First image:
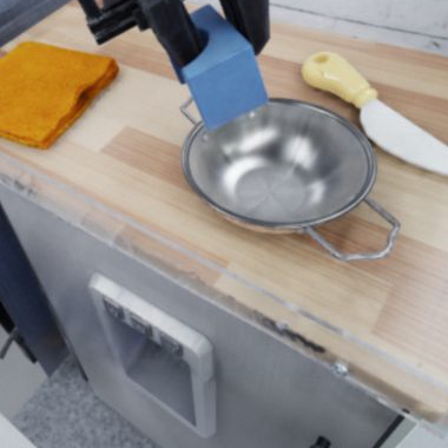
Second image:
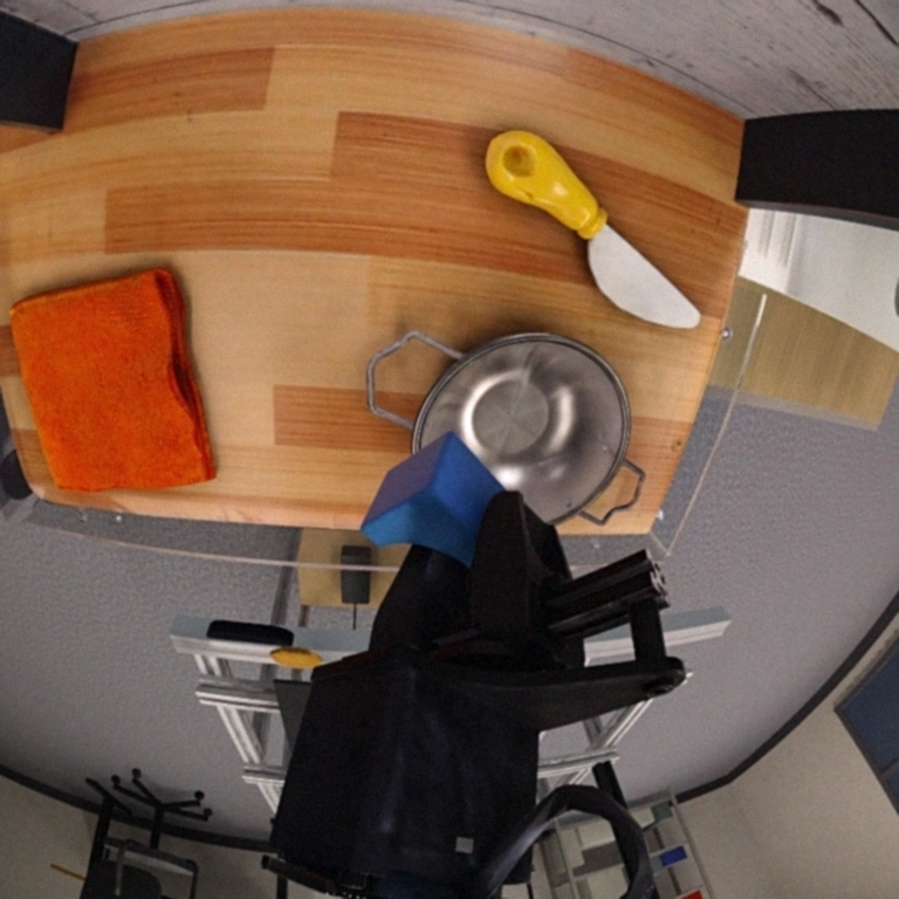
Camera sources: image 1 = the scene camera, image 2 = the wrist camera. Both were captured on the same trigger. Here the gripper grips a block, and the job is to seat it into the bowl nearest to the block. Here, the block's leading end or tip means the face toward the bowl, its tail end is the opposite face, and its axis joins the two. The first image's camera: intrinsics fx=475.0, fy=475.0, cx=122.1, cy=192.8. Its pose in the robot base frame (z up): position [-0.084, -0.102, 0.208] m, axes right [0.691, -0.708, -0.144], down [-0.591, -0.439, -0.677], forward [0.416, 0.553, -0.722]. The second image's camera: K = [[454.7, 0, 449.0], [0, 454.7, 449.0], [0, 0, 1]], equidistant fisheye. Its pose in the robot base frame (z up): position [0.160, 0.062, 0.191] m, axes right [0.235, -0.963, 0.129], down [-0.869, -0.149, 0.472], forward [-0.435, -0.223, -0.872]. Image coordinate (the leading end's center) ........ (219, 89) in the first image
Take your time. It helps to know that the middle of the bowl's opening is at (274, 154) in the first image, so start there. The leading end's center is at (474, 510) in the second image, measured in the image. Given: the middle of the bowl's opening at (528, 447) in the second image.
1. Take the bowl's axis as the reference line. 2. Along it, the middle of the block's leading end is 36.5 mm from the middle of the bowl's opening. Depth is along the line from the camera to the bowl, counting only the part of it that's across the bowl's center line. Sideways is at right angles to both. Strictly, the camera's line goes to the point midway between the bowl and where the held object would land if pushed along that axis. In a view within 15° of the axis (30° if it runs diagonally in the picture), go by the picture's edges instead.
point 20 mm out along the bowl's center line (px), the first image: (278, 125)
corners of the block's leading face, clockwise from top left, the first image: (177, 79), (229, 52), (270, 102), (207, 133)
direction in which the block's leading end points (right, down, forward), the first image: [0.44, 0.68, 0.59]
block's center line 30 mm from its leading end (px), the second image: (459, 575)
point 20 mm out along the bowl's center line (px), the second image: (542, 471)
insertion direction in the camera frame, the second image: [-0.13, -0.47, 0.87]
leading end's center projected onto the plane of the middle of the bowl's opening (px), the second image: (458, 458)
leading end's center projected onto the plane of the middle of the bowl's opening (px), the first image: (218, 145)
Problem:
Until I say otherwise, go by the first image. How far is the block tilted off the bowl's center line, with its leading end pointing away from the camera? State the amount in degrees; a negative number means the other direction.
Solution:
-1
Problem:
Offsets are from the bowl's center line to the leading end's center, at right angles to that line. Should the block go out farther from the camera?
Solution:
No
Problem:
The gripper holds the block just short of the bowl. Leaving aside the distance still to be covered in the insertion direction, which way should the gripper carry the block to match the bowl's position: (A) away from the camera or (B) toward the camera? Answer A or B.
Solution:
B
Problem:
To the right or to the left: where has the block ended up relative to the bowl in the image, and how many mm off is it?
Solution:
To the left, 29.2 mm
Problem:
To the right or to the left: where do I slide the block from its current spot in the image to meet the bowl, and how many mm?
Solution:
To the right, 29.2 mm
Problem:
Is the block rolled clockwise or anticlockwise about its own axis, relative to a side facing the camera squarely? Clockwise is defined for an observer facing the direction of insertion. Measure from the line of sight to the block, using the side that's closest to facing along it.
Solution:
anticlockwise
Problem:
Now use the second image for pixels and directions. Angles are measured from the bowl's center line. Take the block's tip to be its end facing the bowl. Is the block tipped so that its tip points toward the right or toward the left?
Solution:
Its tip points toward the right.
